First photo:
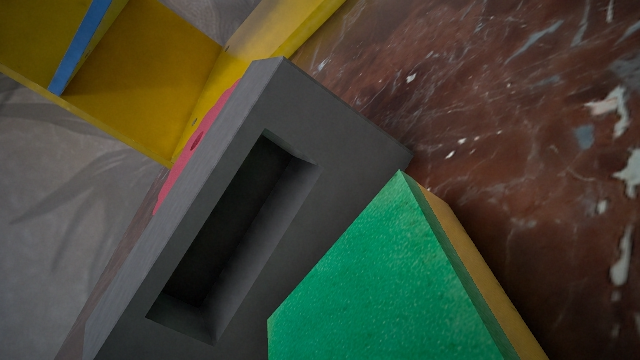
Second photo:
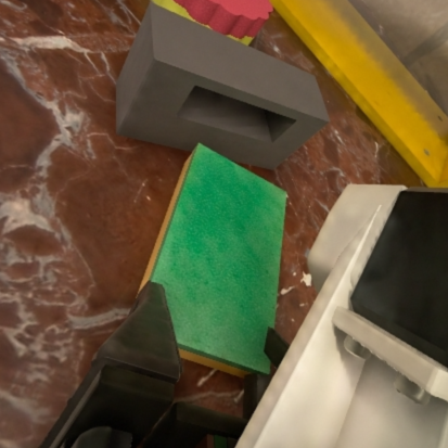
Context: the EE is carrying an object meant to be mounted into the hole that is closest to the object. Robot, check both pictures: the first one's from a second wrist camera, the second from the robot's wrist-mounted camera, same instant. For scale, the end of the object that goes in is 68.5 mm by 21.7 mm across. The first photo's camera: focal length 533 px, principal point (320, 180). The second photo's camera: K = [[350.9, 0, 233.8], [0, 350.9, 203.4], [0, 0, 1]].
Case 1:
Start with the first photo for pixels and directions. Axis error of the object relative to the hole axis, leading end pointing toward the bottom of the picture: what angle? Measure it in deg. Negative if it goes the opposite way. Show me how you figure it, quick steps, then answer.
Leading end at (354, 263)
30 mm back along its center line: (374, 327)
If it were straight, that would be at (400, 296)
The difference has a component of 30.2 px toward the bottom of the picture
At about 3.41 px/mm, that's 30.2 / 3.41 = 8.9 mm
Its back end leans asin(8.9 / 30) = 17° that way, so its leading end points toward the top of the picture
So: -17
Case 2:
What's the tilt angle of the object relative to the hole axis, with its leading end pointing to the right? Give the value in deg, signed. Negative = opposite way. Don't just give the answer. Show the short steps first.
Leading end at (354, 263)
30 mm back along its center line: (374, 327)
If it were straight, that would be at (400, 296)
The difference has a component of 22.5 px to the left
At about 3.27 px/mm, that's 22.5 / 3.27 = 6.9 mm
Its back end leans asin(6.9 / 30) = 13° that way, so its leading end points to the right
So: +13
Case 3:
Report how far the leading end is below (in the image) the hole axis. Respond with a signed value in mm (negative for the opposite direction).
+5.7
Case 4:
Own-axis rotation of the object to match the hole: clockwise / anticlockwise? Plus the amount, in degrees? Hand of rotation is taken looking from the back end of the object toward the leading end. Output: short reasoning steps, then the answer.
Across its leading end, its midline runs from (292, 331) to (423, 185)
Matched to the hole, that would run from (291, 330) to (425, 187)
So it's rolled about 1° anticlockwise
So: 1° clockwise
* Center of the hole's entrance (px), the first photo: (238, 239)
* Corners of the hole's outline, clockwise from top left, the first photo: (264, 126), (325, 167), (213, 347), (144, 317)
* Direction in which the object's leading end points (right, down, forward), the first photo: [-0.12, -0.46, 0.88]
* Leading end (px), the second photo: (236, 176)
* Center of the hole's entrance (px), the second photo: (238, 118)
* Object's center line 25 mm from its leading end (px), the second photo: (230, 205)
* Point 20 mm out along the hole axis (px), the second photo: (244, 144)
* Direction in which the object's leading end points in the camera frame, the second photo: [0.16, -0.77, 0.62]
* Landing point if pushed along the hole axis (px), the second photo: (231, 150)
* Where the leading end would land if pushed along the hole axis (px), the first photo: (329, 244)
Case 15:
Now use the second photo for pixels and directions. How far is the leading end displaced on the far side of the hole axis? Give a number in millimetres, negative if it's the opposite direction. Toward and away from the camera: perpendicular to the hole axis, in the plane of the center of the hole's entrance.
+32.7
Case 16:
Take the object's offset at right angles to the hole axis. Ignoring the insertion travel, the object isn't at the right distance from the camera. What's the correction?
Bring it closer to the camera.
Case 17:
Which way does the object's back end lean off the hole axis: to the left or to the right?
Left
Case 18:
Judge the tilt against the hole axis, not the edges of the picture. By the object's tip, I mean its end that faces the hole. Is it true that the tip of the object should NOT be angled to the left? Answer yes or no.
no
